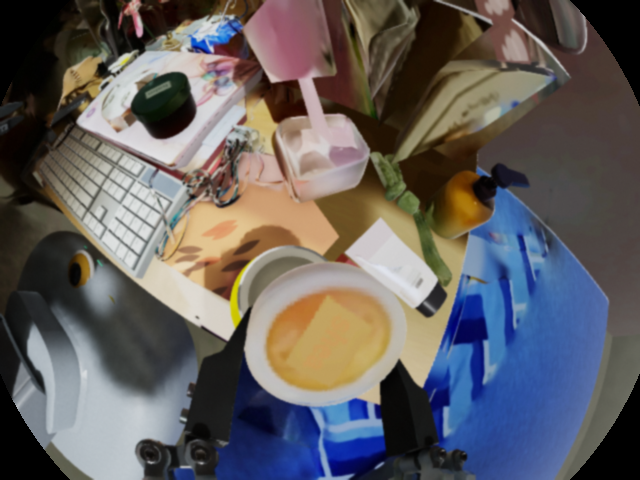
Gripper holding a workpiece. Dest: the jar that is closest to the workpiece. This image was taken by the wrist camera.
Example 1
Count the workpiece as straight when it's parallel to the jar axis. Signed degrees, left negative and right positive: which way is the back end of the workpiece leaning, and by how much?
+6°
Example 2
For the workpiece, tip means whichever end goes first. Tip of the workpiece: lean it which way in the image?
Right
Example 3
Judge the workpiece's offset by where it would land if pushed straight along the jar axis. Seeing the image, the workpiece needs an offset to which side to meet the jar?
The left
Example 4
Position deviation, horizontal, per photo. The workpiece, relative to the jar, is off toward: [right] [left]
Right
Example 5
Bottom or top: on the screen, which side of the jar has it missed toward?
bottom
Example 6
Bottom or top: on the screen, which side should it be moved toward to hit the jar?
top
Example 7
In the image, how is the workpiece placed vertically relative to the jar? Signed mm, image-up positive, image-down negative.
-17 mm
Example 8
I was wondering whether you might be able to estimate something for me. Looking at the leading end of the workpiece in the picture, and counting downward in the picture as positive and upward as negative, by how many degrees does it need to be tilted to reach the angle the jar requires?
+26°
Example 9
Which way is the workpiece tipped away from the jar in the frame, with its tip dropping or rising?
rising
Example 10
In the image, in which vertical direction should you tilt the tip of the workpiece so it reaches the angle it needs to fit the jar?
Down
